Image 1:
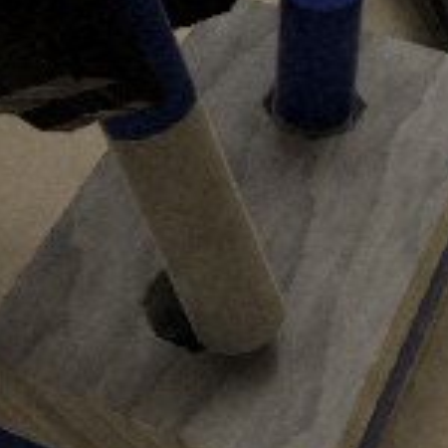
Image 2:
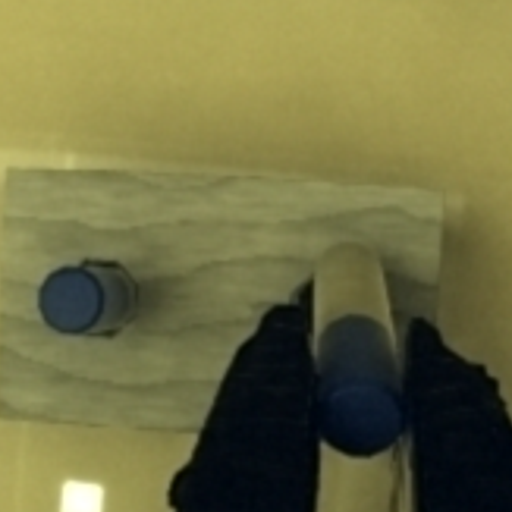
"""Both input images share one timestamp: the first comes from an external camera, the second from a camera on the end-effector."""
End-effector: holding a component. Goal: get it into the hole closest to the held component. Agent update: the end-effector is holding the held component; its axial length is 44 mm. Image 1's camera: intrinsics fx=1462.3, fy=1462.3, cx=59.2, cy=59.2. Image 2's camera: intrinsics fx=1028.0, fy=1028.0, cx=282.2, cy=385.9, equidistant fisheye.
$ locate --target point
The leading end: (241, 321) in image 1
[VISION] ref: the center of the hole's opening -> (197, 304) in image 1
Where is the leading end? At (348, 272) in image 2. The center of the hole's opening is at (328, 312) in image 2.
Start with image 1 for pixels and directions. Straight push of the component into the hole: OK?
No. Tilt the component's back end 19° to the right and 6° toward the viewer, pivoting on its leading end. Shift the component 4.3 mm to the left and 4.2 mm away from the viewer. Then push it straight in.
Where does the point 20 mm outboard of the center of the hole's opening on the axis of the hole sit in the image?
(199, 162)
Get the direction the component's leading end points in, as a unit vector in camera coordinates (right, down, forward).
[0.36, 0.78, 0.51]
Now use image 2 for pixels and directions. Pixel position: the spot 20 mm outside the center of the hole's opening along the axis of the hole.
(328, 315)
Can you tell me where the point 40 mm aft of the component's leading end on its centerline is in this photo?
(360, 404)
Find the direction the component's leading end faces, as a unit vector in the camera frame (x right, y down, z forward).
[0.03, -0.43, 0.90]
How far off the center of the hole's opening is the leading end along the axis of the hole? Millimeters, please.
2.9 mm
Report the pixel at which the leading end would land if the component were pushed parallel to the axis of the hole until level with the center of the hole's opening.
(347, 272)
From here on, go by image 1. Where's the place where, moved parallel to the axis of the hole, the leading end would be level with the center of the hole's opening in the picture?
(240, 340)
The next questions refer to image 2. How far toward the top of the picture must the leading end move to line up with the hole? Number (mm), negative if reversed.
-5.4
